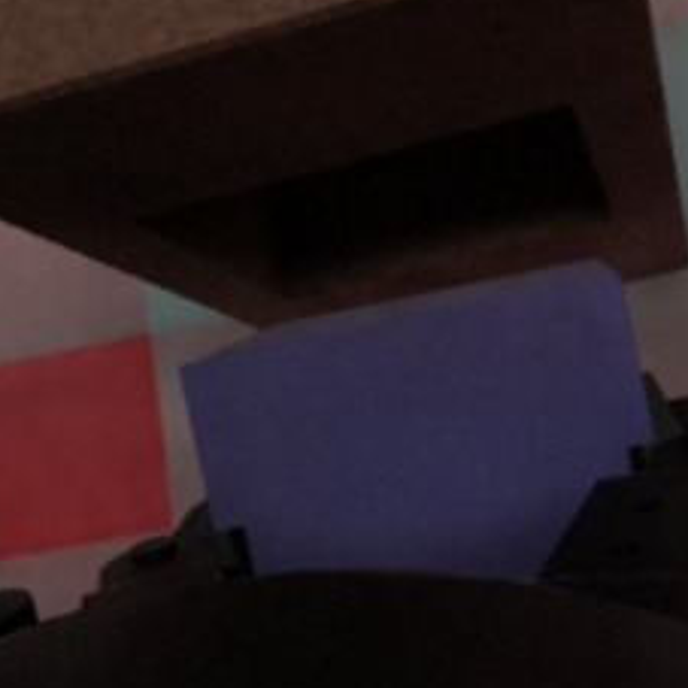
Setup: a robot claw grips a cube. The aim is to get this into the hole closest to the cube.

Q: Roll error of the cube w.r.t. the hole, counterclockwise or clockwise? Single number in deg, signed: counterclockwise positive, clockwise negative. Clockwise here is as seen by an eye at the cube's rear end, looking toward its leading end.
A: -5.3
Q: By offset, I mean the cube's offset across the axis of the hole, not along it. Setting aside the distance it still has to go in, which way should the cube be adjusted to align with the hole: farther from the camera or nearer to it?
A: Farther
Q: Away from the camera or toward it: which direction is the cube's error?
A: Toward the camera.
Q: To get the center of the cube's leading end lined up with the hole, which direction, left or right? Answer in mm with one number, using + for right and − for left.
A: 0.4
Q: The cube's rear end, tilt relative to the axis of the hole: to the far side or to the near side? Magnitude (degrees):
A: 14.8° to the far side
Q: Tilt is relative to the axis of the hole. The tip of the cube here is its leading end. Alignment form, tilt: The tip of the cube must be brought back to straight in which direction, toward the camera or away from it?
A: The tip must be brought back 14.8° away from the camera.
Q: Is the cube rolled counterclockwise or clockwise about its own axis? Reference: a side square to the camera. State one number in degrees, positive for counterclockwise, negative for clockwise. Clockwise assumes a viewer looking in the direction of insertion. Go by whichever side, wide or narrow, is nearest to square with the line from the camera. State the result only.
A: 6.0
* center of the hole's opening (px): [404, 219]
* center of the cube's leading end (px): [417, 301]
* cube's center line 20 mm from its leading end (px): [449, 449]
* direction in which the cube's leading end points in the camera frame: [-0.21, -0.98, -0.06]
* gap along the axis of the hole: 12.4 mm
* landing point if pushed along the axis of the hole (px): [399, 211]
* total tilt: 14.8°
